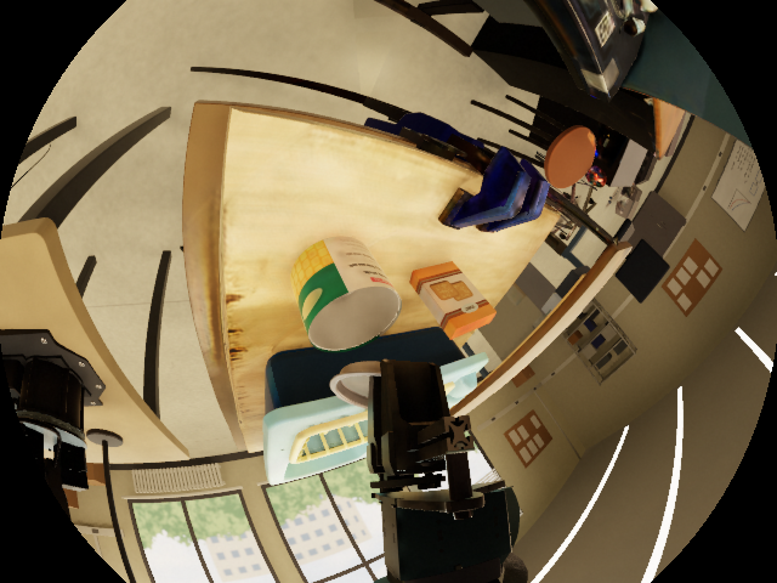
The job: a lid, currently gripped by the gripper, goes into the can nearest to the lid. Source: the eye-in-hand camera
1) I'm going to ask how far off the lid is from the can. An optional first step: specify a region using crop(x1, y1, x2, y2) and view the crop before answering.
crop(280, 230, 520, 470)
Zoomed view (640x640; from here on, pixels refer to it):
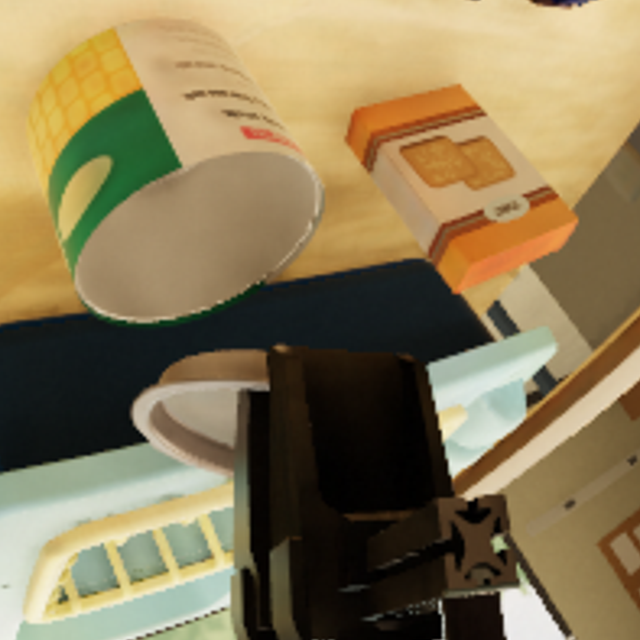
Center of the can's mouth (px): (202, 243)
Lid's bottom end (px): (288, 410)
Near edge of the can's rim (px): (166, 170)
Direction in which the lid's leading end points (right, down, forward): [0.14, -0.73, 0.67]
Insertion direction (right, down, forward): [-0.44, -0.69, 0.57]
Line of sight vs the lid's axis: 67.3°
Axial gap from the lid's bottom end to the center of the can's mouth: 45.6 mm
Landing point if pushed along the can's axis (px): (207, 254)
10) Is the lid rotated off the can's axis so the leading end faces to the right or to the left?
Right
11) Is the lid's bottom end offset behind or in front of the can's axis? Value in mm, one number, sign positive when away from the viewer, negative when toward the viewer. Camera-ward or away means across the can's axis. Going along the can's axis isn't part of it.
5.5
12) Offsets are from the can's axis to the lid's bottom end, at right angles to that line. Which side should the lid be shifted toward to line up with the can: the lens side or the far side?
the lens side
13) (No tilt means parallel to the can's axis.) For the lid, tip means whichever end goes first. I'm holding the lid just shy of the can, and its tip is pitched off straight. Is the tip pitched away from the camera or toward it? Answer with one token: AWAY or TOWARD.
AWAY
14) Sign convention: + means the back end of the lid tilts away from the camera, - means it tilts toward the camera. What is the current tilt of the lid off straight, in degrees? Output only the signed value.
-9.6
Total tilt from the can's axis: 34.3°
